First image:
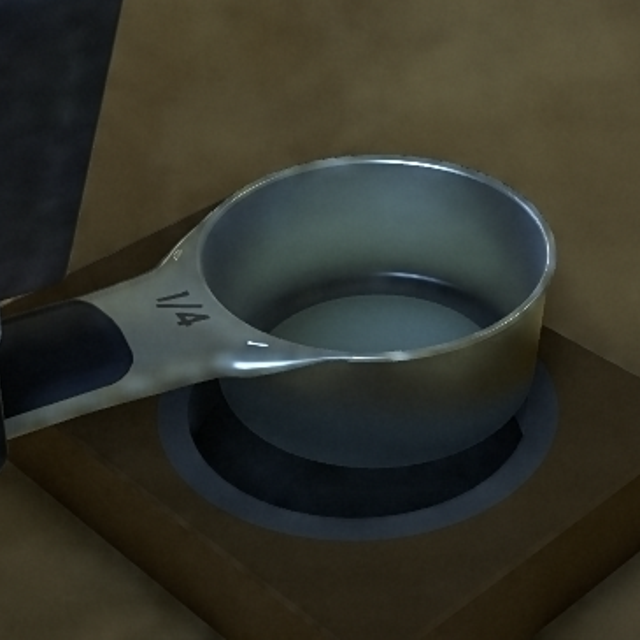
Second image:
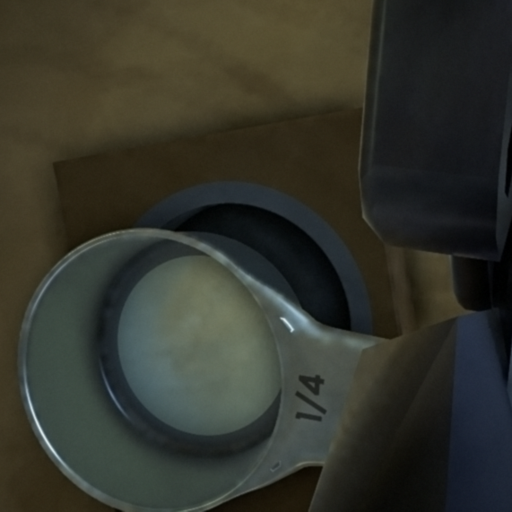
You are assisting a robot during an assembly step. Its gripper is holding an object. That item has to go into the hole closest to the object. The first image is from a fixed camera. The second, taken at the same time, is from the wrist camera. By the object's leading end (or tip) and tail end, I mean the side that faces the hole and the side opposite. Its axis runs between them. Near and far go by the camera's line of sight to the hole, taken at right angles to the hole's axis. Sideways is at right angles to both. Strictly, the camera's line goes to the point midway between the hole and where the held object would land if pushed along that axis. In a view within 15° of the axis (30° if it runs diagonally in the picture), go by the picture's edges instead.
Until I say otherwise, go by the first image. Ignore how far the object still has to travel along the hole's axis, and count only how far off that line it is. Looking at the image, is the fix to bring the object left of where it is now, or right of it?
The fix is to bring it left.
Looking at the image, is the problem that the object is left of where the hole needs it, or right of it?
It's right of it.
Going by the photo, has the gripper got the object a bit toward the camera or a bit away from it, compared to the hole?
A bit away from the camera, 8.3 mm.
